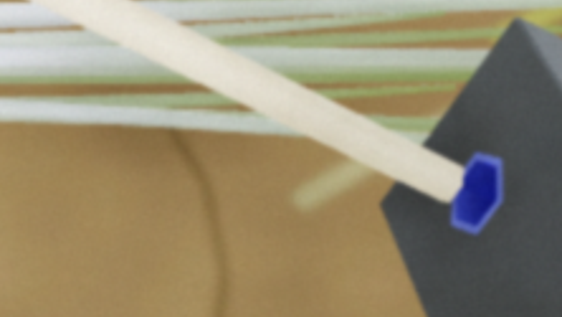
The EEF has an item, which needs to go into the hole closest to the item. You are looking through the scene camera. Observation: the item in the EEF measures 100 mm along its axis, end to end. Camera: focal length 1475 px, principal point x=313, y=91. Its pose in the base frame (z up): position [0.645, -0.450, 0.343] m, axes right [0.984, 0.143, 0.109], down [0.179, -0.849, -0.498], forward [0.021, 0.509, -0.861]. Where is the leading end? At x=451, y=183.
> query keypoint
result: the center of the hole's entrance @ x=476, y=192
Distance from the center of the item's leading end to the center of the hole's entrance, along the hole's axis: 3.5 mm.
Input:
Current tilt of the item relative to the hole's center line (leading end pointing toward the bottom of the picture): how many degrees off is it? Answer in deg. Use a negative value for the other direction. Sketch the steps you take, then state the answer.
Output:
Leading end at x=451, y=183
30 mm back along its center line: x=217, y=68
If it were straight, that would be at x=216, y=89
The difference has a component of 20.5 px toward the top of the picture
At about 9.93 px/mm, that's 20.5 / 9.93 = 2.1 mm
Its back end leans asin(2.1 / 30) = 4° that way, so its leading end points toward the bottom of the picture
Final answer: 4

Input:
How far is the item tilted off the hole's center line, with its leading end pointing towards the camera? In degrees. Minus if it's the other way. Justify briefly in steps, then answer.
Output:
Leading end at x=451, y=183
30 mm back along its center line: x=217, y=68
If it were straight, that would be at x=216, y=89
The difference has a component of 8.0 px further from the camera
At about 3.86 px/mm, that's 8.0 / 3.86 = 2.1 mm
Its back end leans asin(2.1 / 30) = 4° that way, so its leading end points nearer to the camera
Final answer: 4

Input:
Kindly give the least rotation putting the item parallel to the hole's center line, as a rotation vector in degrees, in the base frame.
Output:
[2, 1, 5]

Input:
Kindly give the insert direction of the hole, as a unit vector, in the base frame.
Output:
[0.88, 0.06, -0.46]

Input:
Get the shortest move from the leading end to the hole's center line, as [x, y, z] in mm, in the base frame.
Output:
[0.0, 0.1, 0.1]

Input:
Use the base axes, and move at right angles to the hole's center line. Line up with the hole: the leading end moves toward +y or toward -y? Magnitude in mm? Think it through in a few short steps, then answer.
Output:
Move toward the bottom of the picture ≈ -0.1 mm, along [-0.20, -0.85, -0.48]
Move further from the camera ≈ 0.0 mm, along [-0.42, 0.52, -0.74]
y: -0.1 × -0.85 + 0.0 × 0.52 = 0.1 mm
Final answer: +y, 0.1 mm

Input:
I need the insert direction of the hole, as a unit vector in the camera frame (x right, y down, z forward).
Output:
[0.83, 0.34, 0.45]

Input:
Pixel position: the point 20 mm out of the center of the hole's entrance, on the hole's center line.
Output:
x=327, y=132

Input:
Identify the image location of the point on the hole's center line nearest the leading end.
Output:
x=451, y=182

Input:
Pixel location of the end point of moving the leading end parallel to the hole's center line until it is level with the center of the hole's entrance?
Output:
x=476, y=193

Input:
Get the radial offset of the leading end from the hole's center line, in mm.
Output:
0.1 mm
